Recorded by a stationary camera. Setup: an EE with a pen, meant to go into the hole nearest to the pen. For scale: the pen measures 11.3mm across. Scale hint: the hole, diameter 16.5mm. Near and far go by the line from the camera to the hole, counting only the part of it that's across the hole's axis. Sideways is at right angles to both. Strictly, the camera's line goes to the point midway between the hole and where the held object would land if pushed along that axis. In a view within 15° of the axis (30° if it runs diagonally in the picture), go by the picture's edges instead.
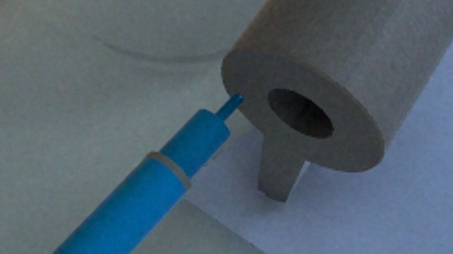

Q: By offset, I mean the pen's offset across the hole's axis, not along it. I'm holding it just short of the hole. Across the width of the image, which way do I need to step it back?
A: To the right.
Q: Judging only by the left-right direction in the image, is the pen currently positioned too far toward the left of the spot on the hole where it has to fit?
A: Yes
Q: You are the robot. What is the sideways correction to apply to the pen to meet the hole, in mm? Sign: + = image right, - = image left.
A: +12.8 mm
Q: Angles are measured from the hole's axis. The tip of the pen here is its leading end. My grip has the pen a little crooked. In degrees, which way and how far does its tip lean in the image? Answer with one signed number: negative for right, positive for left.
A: -6.8°
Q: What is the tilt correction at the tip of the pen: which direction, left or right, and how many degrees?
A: Left, 6.8°
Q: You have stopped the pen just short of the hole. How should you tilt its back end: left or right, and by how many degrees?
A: Right, 6.8°
